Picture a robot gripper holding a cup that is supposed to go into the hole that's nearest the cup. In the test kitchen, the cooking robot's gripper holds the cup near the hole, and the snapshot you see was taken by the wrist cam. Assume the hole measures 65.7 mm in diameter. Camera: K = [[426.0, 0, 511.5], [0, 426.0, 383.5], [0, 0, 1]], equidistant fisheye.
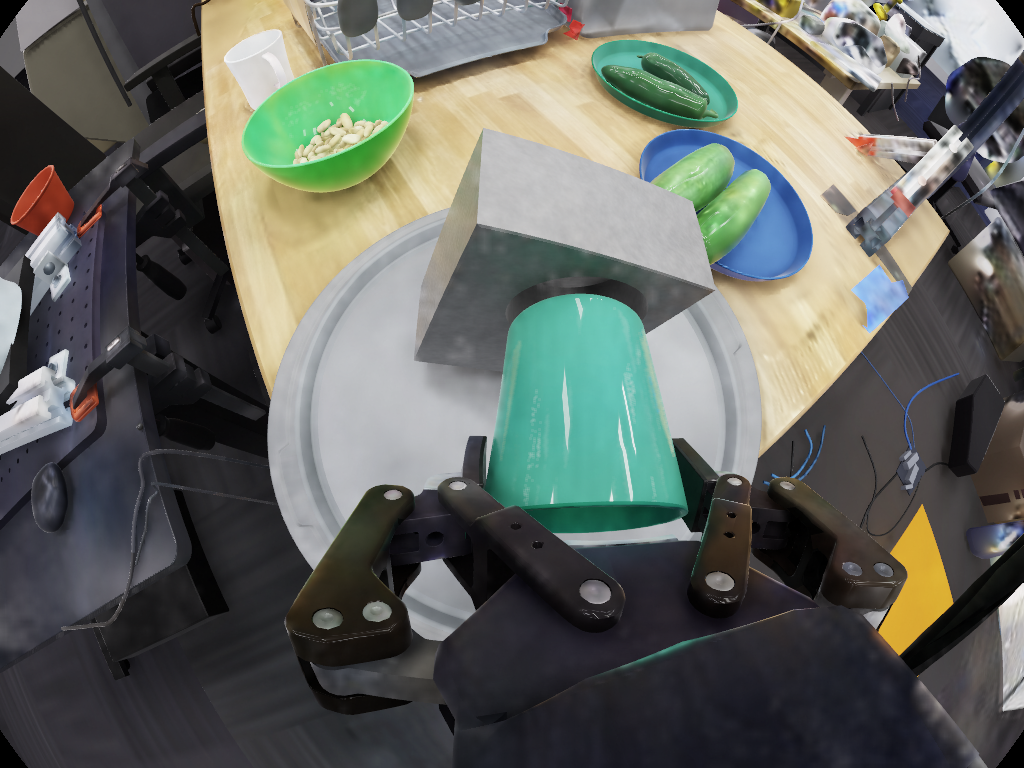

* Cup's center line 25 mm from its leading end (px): (579, 381)
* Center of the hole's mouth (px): (577, 314)
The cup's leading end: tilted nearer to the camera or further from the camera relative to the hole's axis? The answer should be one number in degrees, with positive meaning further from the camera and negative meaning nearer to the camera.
+8
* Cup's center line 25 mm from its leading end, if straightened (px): (579, 384)
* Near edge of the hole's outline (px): (574, 276)
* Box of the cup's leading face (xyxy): [513, 290, 639, 359]
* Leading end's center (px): (576, 329)
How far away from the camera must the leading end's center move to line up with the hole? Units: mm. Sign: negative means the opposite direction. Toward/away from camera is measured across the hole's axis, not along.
+7
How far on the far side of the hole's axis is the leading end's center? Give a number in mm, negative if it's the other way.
-7
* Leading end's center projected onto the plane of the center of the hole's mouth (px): (575, 306)
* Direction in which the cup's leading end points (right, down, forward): [0.03, -0.91, 0.42]
